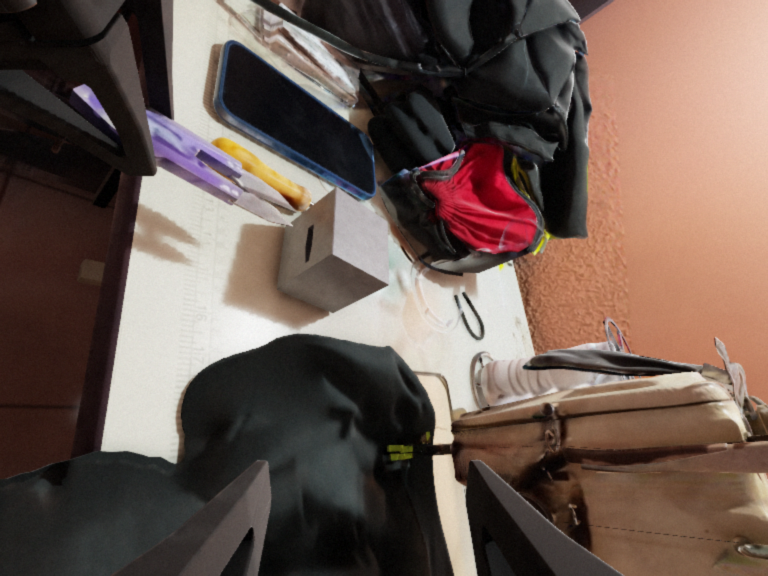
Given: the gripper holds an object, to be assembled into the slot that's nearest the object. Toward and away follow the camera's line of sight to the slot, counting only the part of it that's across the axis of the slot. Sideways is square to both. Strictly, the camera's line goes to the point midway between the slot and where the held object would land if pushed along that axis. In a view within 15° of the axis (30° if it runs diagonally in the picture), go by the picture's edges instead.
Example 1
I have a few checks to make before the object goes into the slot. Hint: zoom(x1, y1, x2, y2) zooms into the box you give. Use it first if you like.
zoom(110, 60, 390, 340)
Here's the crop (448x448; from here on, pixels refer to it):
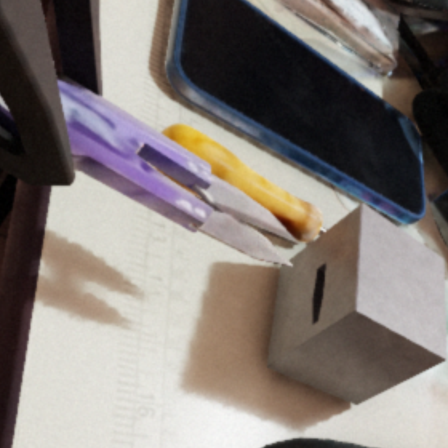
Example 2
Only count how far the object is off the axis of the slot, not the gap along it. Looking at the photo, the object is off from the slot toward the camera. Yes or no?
Yes
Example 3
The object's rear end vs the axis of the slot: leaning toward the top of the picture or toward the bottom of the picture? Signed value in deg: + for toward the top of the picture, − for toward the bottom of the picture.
1
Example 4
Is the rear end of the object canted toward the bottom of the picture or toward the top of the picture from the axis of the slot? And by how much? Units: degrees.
1° up
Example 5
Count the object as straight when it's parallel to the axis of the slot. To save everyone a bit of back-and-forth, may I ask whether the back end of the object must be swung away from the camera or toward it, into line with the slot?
Toward
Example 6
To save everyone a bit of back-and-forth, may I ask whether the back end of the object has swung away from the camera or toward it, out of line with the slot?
Away
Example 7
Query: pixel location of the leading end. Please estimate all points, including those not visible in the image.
x=295, y=255
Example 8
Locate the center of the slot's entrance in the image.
x=318, y=293
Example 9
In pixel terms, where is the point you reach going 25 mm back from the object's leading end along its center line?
x=237, y=221
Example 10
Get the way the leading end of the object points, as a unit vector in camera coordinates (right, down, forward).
[0.71, 0.39, 0.58]
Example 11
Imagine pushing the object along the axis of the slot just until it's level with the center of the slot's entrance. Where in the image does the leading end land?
x=341, y=281
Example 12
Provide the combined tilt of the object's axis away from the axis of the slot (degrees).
4
